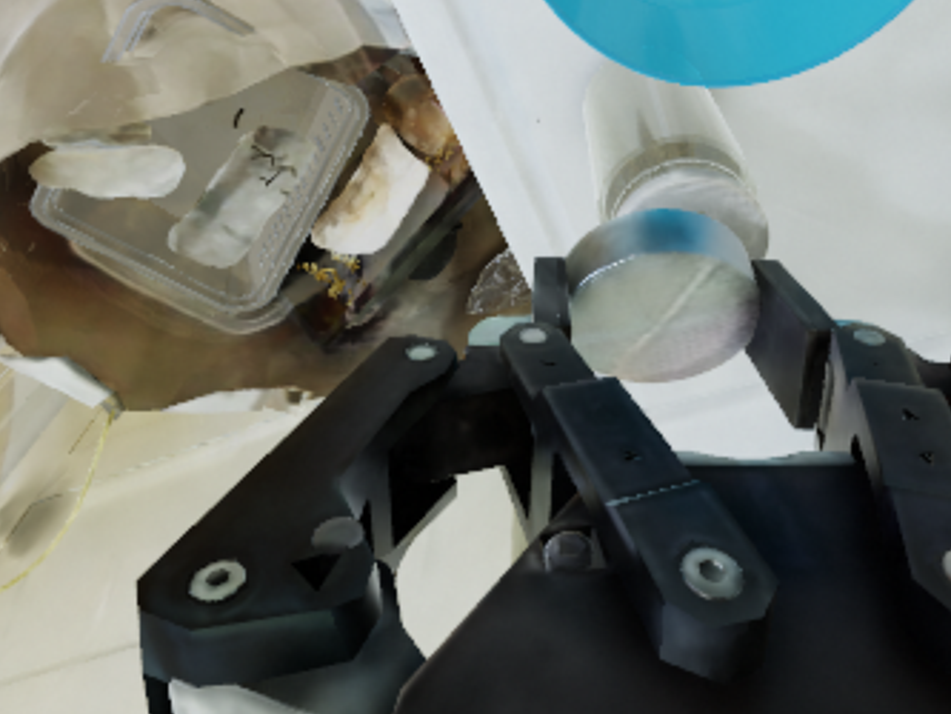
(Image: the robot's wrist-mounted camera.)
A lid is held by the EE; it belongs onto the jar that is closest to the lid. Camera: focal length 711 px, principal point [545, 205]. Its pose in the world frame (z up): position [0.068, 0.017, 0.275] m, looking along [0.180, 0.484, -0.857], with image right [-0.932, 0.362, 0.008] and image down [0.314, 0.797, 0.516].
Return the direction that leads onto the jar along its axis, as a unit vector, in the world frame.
[0.00, 0.00, -1.00]
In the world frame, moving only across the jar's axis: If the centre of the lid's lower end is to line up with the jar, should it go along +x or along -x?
-x
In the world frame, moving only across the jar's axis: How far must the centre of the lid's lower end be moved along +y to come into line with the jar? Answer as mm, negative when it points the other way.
0.8
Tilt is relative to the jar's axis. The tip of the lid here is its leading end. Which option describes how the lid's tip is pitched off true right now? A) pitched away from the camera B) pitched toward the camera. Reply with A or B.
B
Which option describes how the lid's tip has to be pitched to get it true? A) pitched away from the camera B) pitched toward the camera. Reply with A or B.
A
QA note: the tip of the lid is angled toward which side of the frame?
Right
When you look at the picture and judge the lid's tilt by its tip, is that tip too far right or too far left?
The tip is too far right.
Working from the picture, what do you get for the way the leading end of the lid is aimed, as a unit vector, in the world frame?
[-0.05, -0.15, -0.99]
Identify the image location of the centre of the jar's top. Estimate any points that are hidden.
[690, 248]
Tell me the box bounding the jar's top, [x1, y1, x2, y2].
[612, 180, 770, 310]
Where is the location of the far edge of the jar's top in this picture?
[705, 308]
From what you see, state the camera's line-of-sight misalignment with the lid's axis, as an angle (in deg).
47
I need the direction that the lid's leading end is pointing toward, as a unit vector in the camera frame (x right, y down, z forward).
[-0.01, -0.65, 0.76]
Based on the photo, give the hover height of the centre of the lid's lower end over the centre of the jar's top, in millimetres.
7.8
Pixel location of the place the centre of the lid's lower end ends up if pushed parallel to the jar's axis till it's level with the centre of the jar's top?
[648, 259]
